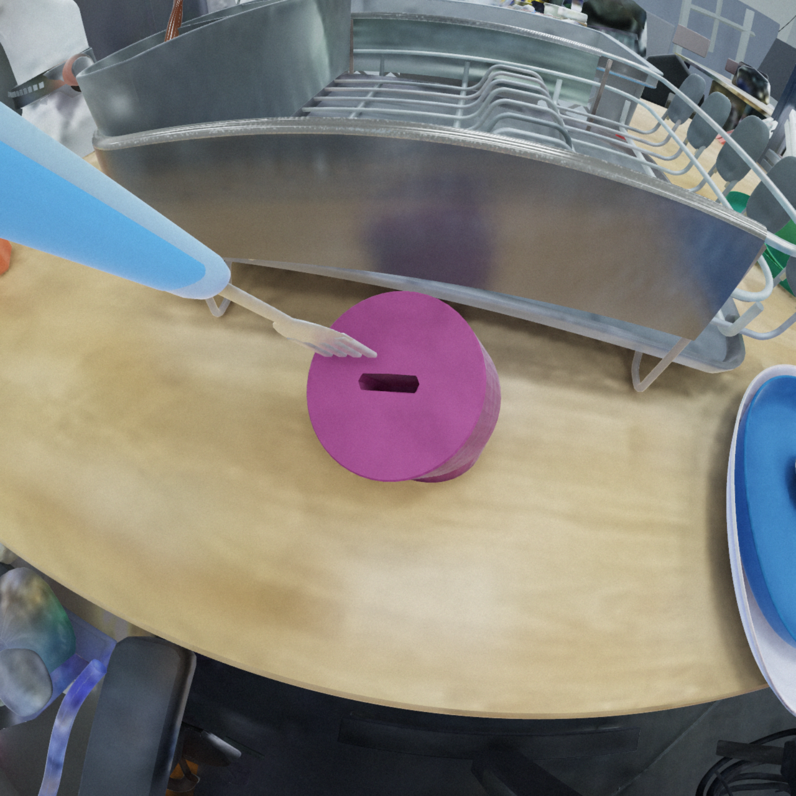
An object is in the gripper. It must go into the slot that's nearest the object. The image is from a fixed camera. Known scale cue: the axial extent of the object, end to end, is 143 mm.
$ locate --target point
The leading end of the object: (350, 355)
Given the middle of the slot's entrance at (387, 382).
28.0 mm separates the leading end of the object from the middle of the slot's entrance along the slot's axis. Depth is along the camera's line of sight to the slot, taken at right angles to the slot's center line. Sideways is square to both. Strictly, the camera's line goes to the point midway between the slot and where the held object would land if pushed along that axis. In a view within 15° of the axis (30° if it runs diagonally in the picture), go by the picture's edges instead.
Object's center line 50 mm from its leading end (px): (232, 295)
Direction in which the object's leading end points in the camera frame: [0.35, 0.14, 0.93]
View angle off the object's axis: 31°
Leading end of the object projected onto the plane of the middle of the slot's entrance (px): (387, 373)
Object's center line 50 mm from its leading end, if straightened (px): (229, 296)
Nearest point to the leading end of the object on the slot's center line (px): (350, 365)
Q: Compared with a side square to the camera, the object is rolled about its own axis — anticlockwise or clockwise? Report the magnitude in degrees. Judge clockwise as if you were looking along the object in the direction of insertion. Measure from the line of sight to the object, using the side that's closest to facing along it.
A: Anticlockwise, 23°
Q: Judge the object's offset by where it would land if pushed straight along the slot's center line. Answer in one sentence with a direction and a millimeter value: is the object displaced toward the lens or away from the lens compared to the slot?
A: It is displaced 1 mm away from the lens.
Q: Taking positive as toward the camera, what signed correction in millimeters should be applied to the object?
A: +1 mm
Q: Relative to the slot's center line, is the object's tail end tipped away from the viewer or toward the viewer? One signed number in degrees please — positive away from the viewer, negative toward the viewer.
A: -1
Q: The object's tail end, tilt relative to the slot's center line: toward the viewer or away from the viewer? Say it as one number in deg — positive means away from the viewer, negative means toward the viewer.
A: -1
